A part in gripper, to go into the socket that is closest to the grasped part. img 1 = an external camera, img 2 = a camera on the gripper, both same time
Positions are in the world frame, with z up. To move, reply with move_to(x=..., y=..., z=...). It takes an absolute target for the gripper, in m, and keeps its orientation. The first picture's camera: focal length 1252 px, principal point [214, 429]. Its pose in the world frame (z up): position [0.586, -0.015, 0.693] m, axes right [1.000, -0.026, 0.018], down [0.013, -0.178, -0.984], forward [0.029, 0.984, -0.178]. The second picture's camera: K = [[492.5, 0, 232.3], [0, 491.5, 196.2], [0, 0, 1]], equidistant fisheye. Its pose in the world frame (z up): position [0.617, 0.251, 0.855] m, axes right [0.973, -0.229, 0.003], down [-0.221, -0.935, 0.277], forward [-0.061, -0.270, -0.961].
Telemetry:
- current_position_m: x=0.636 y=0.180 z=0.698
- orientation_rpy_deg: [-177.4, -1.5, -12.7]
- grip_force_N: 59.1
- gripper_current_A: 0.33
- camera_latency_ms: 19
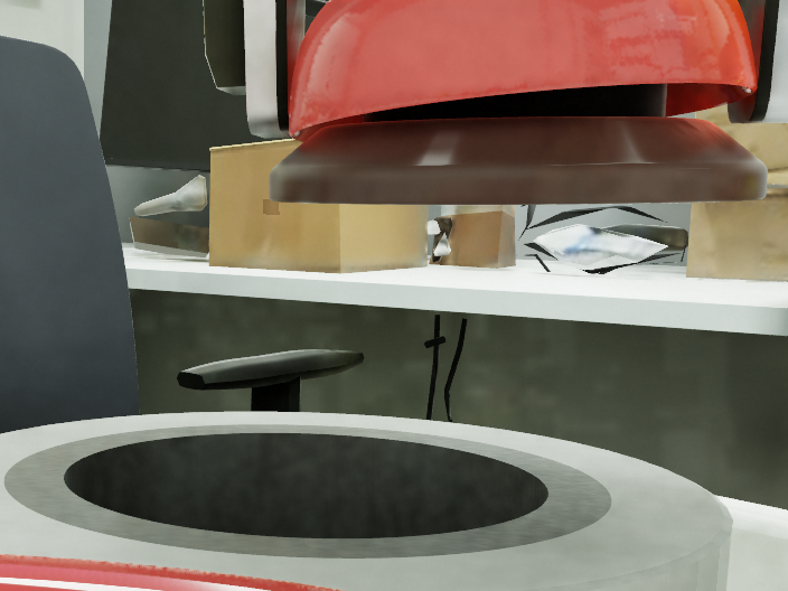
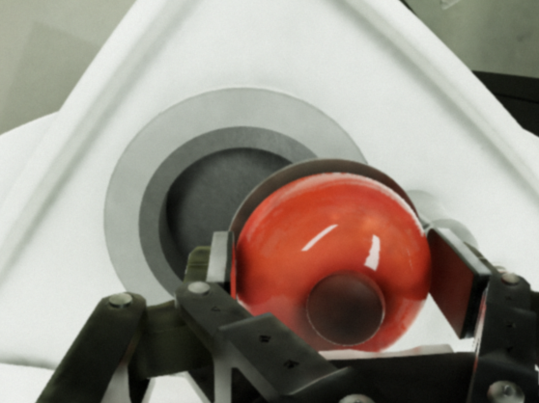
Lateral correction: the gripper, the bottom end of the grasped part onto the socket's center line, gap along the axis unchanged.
move_to(x=0.606, y=0.180, z=0.698)
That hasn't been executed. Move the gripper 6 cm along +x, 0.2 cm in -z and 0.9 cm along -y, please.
move_to(x=0.696, y=0.171, z=0.696)
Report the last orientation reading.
[-177.4, -1.5, -12.7]
